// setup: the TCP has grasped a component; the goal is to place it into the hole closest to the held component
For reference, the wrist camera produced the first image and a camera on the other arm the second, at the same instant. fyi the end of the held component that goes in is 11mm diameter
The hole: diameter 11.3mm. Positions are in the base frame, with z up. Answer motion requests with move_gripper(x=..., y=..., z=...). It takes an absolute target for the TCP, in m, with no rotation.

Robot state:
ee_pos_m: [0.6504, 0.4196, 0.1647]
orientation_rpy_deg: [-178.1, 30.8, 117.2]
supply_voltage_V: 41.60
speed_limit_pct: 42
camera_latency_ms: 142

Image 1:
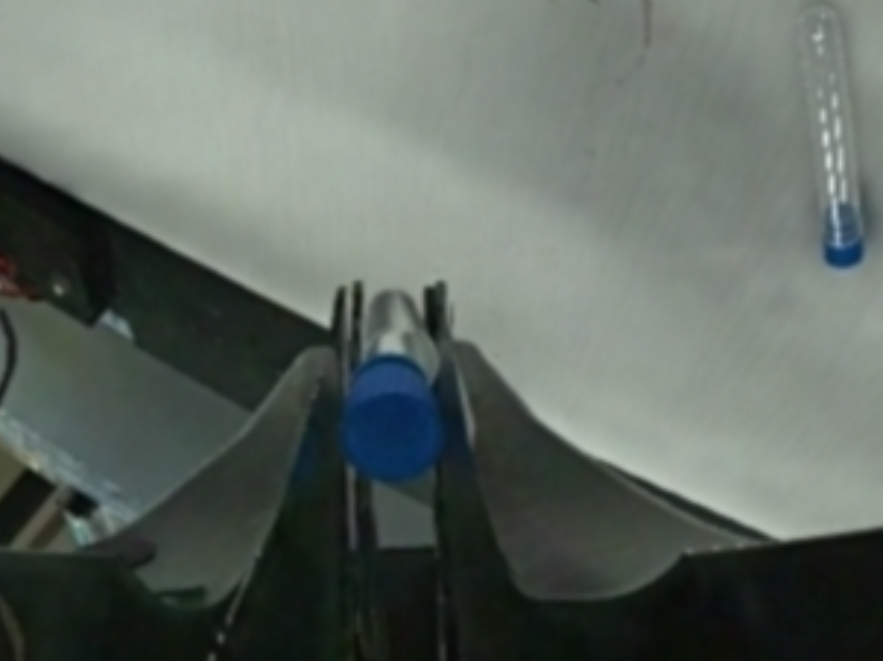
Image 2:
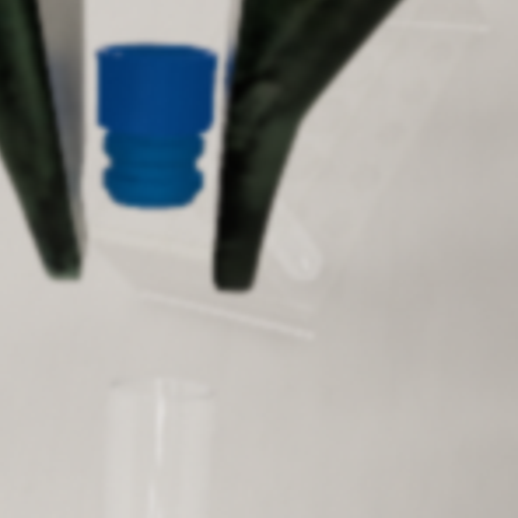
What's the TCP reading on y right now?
0.4196 m
